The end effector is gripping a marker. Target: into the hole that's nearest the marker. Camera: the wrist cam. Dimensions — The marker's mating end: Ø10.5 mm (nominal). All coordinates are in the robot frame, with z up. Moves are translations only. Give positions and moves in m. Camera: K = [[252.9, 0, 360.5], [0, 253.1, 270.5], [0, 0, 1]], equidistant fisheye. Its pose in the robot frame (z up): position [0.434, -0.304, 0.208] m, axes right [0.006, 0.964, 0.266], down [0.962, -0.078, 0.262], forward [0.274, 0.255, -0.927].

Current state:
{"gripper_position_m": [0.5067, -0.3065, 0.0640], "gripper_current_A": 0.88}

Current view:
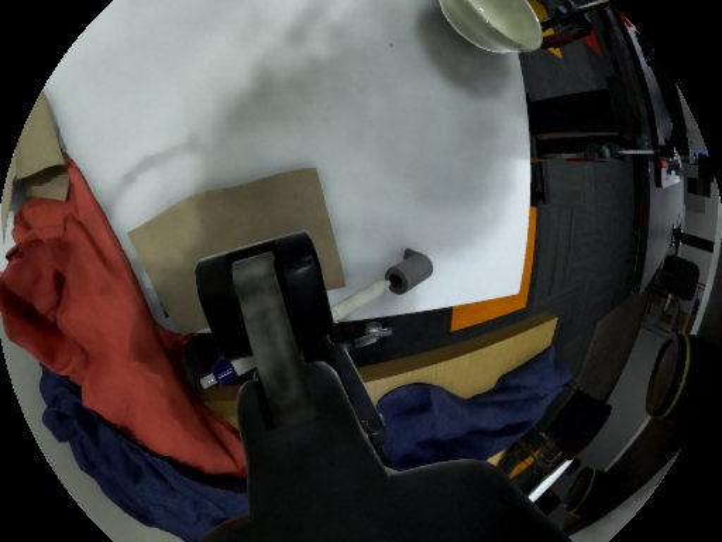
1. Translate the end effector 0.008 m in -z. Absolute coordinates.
[0.5067, -0.3065, 0.0560]
